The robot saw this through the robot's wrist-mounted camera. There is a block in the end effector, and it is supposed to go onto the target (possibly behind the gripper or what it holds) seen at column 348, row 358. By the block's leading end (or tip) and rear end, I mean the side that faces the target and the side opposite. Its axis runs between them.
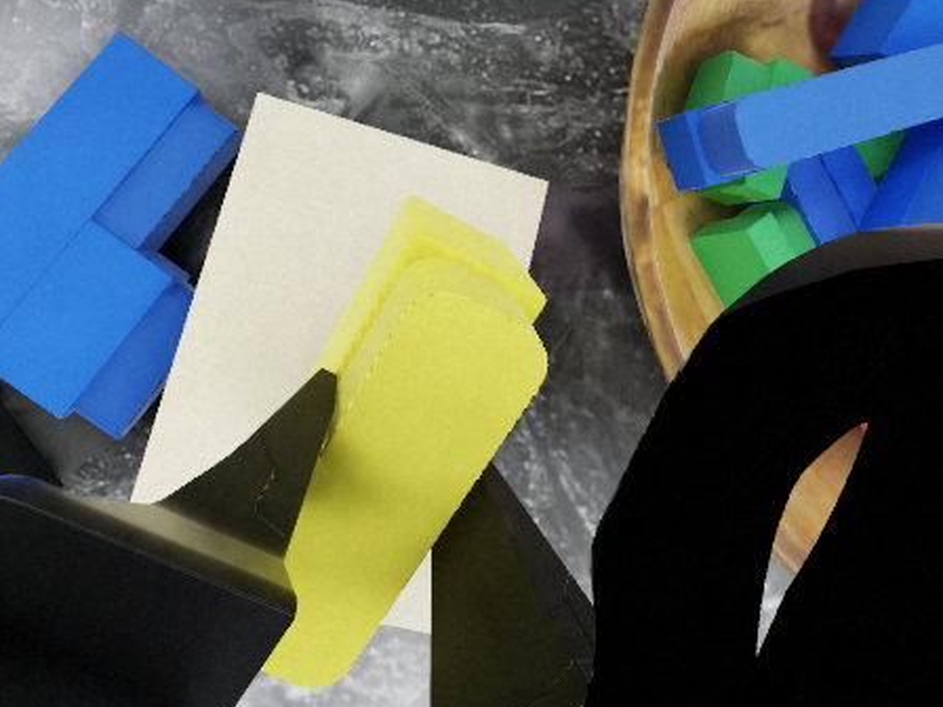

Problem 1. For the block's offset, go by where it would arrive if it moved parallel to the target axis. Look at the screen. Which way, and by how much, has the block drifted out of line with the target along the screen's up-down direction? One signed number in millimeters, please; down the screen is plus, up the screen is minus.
-4 mm
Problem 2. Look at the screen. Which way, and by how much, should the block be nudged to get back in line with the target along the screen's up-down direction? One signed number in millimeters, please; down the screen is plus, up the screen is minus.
+4 mm
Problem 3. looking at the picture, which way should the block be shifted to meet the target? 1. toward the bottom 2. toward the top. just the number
1
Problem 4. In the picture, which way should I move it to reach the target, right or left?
left
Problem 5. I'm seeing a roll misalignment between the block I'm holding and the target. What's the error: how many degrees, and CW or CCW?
12° CW
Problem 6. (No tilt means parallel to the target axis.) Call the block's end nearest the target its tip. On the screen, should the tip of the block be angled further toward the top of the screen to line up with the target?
No
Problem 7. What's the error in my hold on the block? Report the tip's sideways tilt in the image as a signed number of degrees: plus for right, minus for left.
9°
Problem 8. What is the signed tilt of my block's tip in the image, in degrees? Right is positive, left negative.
9°
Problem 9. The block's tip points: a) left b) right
b
